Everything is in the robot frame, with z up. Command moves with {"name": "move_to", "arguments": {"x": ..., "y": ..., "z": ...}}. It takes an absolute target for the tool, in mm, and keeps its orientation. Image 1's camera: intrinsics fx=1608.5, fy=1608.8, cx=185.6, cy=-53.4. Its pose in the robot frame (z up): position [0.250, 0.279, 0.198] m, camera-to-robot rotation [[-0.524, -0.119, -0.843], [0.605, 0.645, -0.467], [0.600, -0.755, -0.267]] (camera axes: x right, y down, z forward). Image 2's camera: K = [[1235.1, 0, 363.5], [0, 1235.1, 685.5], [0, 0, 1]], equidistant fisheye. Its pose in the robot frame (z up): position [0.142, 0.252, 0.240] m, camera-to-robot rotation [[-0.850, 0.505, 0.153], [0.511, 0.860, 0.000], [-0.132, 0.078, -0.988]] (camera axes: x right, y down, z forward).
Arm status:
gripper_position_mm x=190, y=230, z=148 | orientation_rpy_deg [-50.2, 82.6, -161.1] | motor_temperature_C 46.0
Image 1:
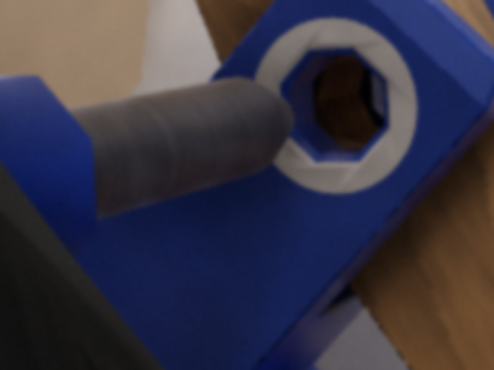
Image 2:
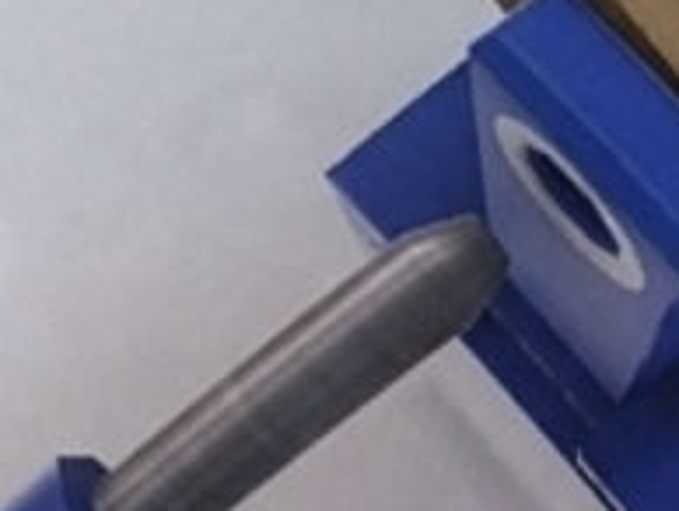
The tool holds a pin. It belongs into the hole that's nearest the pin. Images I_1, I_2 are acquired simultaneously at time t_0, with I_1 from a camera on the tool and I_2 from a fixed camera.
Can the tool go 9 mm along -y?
{"name": "move_to", "arguments": {"x": 190, "y": 221, "z": 148}}
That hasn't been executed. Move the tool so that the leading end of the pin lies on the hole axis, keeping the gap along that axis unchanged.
{"name": "move_to", "arguments": {"x": 190, "y": 232, "z": 151}}
